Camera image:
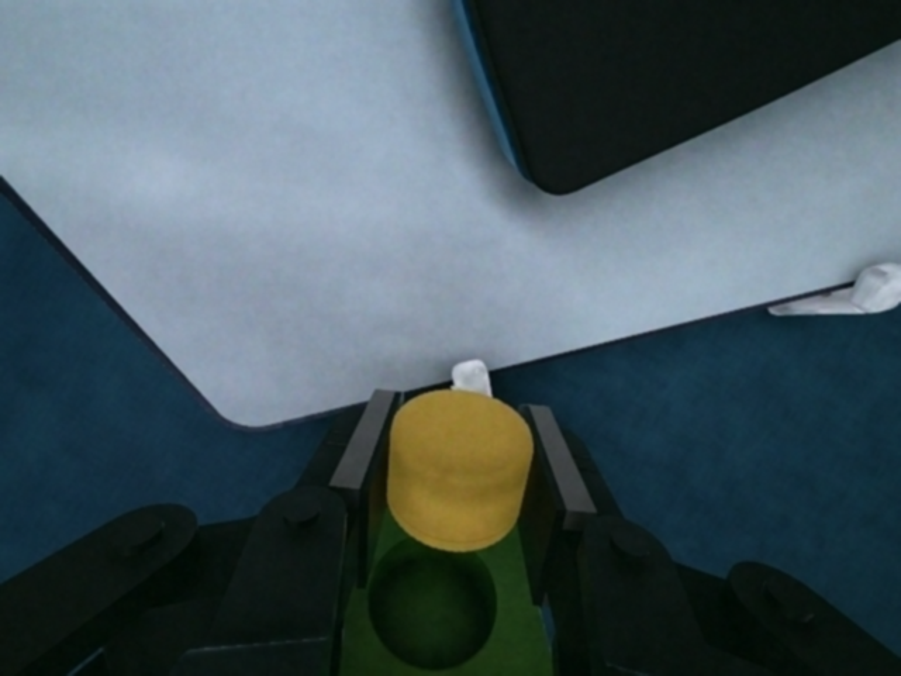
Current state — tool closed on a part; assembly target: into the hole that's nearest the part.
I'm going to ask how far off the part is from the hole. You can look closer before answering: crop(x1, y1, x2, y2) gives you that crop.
crop(250, 256, 670, 676)
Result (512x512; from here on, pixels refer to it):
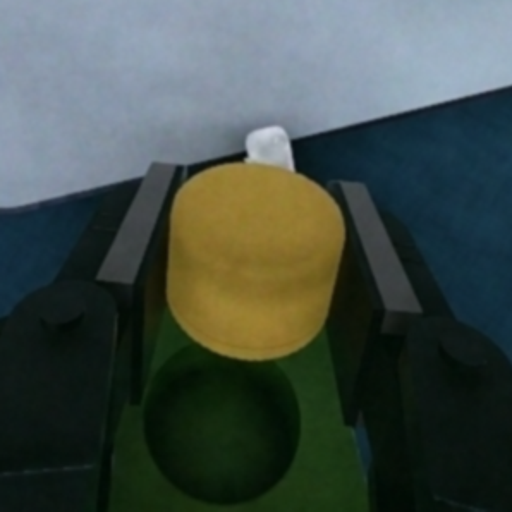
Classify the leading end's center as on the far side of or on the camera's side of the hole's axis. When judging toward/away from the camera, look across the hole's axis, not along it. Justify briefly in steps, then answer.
Leading end at (247, 286), hole at (223, 409)
Gap along the axis ≈ 33.1 mm
Pushed straight in, it lands at (227, 394)
Its miss has a component of 15.8 px away from the camera
Scale that way ≈ 4.64 px/mm
Offset = 15.8 / 4.64 = 3.4 mm
Answer: far side
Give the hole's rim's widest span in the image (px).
167
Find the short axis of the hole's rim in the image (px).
156
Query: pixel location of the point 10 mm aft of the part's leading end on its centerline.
(253, 245)
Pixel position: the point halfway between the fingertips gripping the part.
(253, 229)
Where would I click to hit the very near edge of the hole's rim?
(205, 502)
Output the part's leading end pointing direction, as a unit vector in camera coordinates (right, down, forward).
[-0.10, 0.90, 0.43]
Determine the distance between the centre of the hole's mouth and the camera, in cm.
12.0 cm
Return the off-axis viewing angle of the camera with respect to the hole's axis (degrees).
31
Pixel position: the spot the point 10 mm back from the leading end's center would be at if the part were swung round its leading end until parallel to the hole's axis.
(255, 246)
